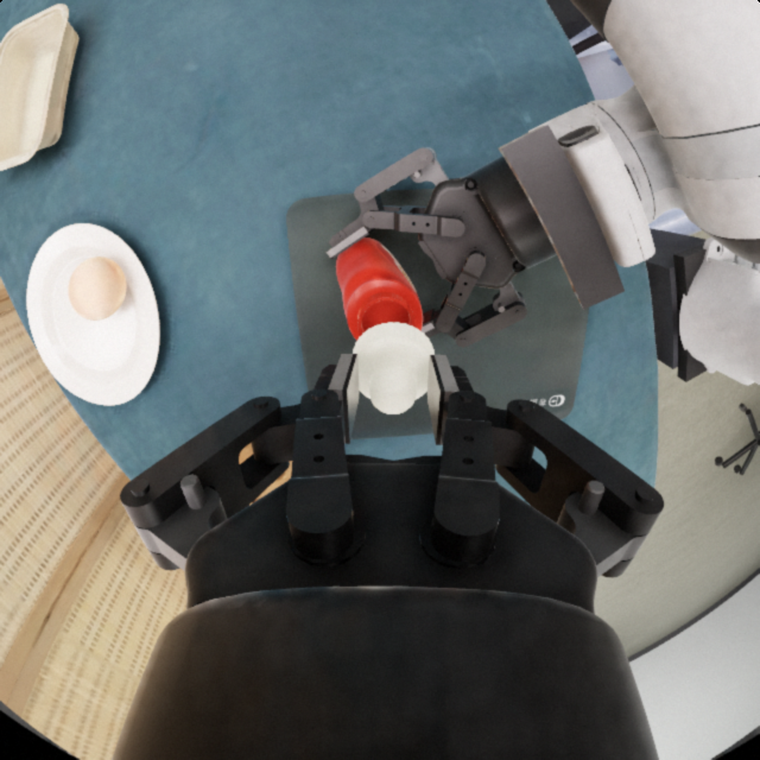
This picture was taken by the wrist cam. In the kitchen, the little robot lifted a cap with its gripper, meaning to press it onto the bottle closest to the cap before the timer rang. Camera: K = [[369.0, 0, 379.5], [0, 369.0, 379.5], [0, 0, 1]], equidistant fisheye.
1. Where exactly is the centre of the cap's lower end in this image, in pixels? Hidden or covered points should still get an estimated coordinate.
(393, 357)

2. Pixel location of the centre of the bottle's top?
(386, 325)

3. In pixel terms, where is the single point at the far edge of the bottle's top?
(392, 351)

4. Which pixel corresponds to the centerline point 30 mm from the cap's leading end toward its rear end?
(392, 400)

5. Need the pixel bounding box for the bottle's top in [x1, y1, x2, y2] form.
[357, 296, 415, 351]

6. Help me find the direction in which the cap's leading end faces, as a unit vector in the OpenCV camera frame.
[0.04, -0.63, 0.78]

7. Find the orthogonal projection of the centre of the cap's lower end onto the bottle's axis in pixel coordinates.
(389, 338)

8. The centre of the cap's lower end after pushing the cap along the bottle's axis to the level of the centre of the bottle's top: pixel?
(390, 341)

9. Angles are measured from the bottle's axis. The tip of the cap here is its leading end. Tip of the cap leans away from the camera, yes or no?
No

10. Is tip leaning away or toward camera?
toward

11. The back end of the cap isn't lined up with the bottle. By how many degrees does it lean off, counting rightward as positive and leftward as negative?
-7°

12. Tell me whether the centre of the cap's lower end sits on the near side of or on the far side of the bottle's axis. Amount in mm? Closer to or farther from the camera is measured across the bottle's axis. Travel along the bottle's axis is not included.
Far side, 9 mm

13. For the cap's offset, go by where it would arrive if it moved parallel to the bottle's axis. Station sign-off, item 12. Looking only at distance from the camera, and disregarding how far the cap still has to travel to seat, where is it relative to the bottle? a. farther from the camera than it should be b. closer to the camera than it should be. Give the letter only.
a
